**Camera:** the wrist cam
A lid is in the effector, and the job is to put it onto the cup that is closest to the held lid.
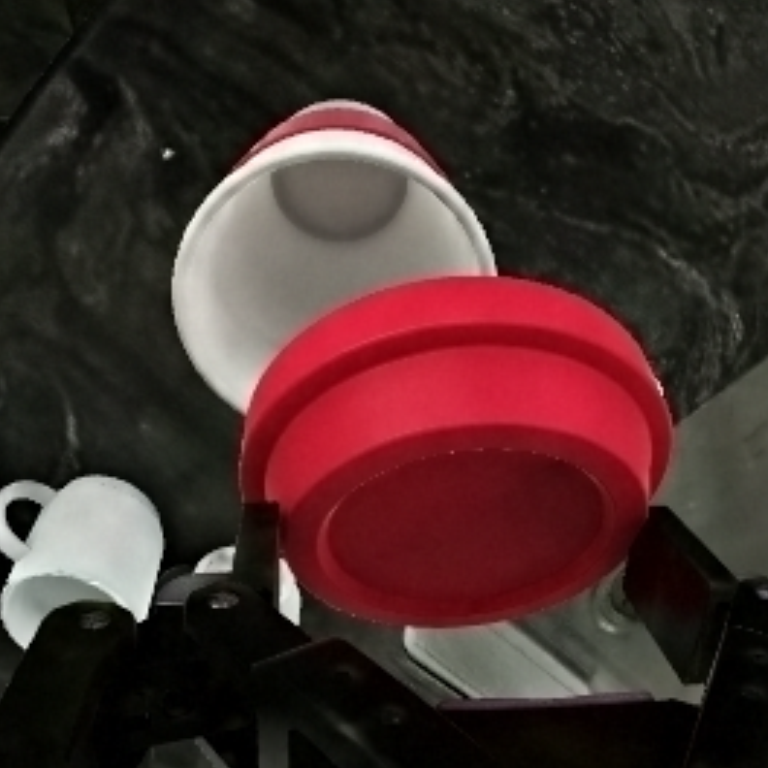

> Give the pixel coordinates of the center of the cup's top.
(334, 306)
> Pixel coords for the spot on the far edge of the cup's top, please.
(352, 443)
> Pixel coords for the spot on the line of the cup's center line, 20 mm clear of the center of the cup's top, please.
(333, 337)
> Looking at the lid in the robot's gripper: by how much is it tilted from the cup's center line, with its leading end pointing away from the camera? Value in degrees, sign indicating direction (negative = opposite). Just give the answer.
-17.1
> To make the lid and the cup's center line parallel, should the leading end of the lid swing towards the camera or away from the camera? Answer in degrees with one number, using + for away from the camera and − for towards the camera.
17.1
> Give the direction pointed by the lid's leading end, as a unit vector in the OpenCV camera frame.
[0.00, -0.80, 0.60]
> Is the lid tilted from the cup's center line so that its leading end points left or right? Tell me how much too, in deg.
0.0°
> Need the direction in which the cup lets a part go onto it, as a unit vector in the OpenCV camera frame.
[0.04, -0.59, 0.81]
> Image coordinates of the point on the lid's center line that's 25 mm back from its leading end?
(466, 528)
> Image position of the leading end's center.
(453, 437)
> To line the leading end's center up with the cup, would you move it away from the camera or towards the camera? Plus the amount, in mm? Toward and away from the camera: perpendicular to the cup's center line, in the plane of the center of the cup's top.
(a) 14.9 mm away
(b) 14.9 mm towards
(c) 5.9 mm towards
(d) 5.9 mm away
b
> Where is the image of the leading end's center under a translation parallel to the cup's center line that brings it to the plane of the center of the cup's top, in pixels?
(434, 345)
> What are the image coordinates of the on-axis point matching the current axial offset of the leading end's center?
(331, 390)
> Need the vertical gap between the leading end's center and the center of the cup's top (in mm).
47.5 mm
